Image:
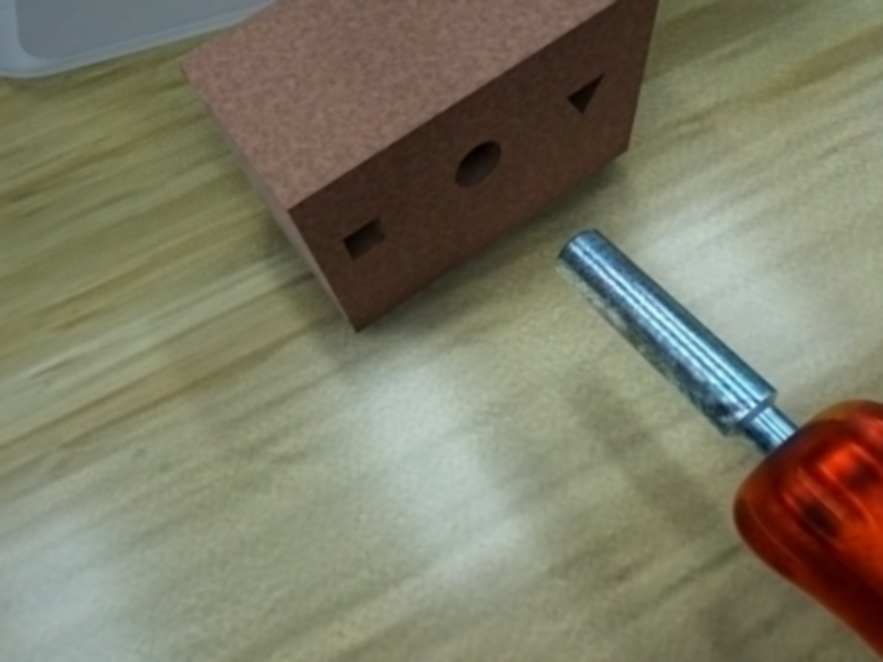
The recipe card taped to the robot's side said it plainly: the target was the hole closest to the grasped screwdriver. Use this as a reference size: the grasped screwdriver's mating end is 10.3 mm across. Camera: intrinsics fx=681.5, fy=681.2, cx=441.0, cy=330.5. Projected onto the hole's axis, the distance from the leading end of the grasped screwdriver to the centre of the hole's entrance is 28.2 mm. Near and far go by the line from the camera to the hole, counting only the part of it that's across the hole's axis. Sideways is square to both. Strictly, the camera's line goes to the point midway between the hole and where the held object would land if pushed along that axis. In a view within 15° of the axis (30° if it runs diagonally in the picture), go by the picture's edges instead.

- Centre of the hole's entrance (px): (478, 165)
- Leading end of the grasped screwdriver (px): (576, 250)
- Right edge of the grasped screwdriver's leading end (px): (597, 229)
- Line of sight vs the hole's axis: 58.7°
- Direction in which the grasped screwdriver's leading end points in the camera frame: [-0.57, -0.68, 0.47]
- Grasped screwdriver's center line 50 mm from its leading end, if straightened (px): (792, 476)
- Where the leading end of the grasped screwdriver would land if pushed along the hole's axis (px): (482, 152)
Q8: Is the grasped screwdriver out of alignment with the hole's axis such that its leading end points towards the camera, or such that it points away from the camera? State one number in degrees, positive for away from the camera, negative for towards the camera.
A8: 4.2
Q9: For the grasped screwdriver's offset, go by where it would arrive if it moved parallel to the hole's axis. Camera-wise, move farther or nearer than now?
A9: Farther
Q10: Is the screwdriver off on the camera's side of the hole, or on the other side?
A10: the camera's side
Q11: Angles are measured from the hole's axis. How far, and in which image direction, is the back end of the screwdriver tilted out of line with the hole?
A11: 2.6° to the right
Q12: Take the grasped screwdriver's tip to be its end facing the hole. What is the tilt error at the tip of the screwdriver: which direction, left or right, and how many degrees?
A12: Left, 2.6°
